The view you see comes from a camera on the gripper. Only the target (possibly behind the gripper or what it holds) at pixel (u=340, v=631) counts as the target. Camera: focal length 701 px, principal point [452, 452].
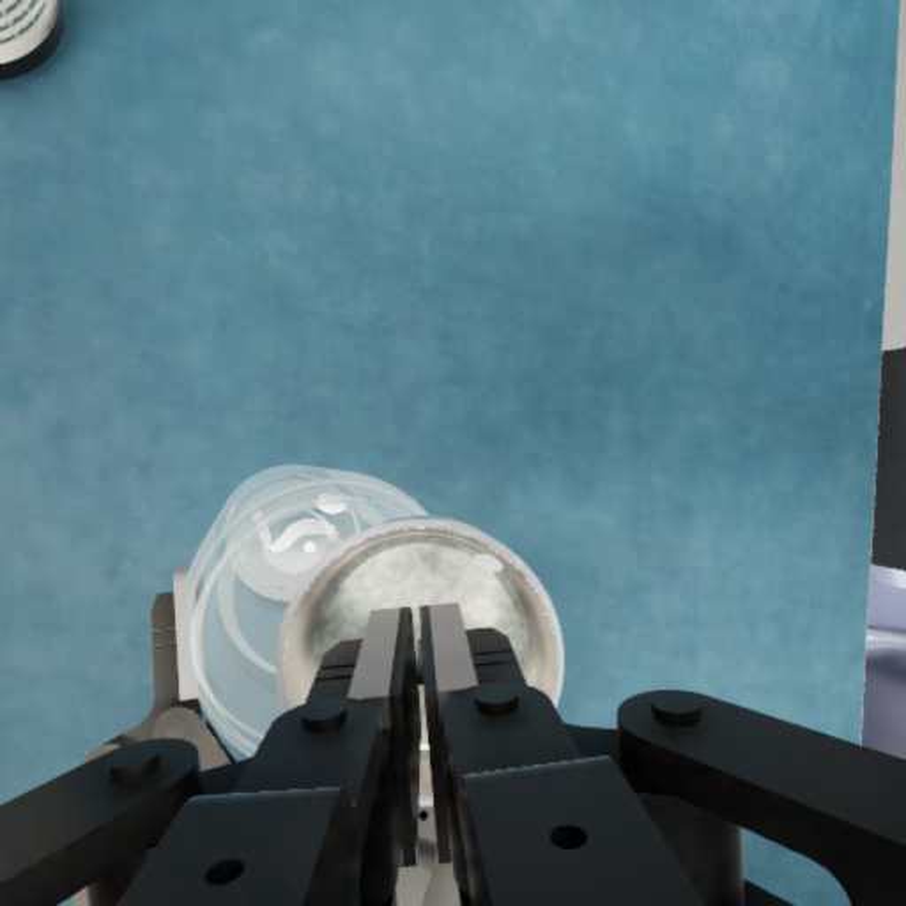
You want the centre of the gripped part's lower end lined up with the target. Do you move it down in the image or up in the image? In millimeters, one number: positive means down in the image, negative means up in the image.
1.2
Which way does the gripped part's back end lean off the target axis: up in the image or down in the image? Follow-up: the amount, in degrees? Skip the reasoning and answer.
1 deg down
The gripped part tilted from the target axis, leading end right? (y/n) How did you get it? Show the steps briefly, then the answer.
Leading end at [422, 629]
30 mm back along its center line: [420, 680]
If it were straight, that would be at [464, 674]
The difference has a component of 43.0 px left
At about 5.9 px/mm, that's 43.0 / 5.9 = 7.3 mm
Its back end leans asin(7.3 / 30) = 14° that way, so its leading end points right
So: yes
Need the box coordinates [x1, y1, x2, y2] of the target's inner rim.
[205, 504, 462, 758]
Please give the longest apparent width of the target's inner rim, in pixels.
265
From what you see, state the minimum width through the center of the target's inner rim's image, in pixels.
246
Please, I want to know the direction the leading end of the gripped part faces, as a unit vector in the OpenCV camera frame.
[-0.03, -0.02, 1.00]
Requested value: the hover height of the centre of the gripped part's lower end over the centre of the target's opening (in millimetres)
8.2
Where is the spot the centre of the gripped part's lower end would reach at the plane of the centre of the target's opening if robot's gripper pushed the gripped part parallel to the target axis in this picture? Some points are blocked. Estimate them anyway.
[413, 620]
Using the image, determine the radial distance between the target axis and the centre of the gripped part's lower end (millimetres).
15.8
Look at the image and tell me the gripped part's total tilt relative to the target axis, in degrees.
14
